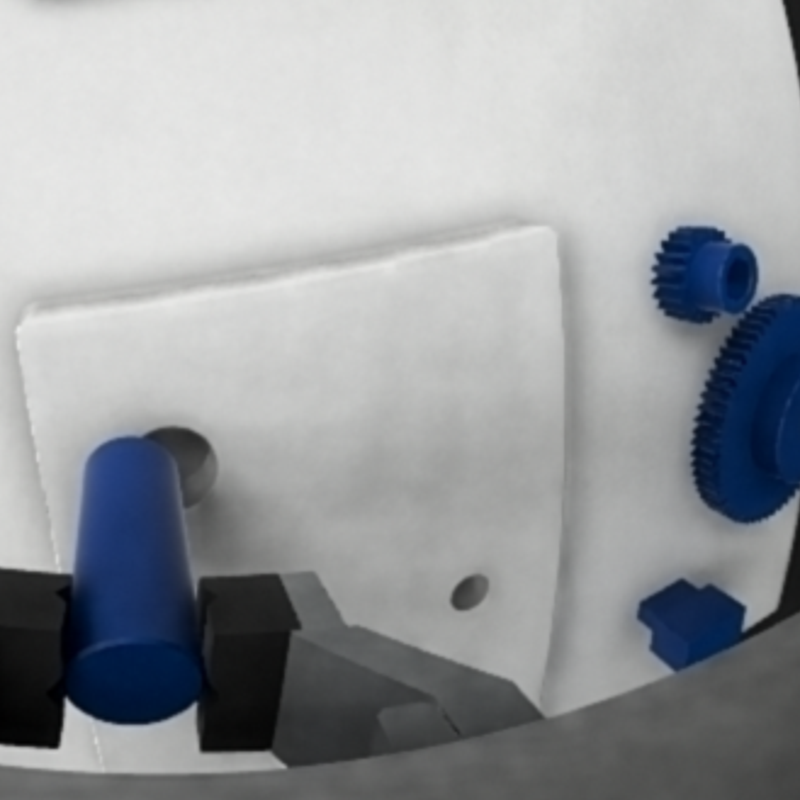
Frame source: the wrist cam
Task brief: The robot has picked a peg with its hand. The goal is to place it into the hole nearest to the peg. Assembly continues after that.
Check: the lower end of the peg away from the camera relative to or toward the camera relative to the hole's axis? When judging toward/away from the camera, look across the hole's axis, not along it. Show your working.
Leading end at (130, 475), hole at (171, 470)
Gap along the axis ≈ 5.8 mm
Pushed straight in, it lands at (130, 463)
Its miss has a component of 10.2 px toward the camera
Scale that way ≈ 5.02 px/mm
Offset = 10.2 / 5.02 = 2.0 mm
Answer: Toward
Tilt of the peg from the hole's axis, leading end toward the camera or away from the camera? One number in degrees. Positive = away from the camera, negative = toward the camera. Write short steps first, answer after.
If it were straight, the peg would be seen about 23° from end-on
It's seen about 31° from end-on
Its tail end leans 31 - 23 = 8° away from the camera, so its leading end points toward the camera
Answer: -8
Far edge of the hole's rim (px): (173, 511)
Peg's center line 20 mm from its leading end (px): (131, 543)
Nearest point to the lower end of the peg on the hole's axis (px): (173, 483)
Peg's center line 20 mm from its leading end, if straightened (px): (129, 526)
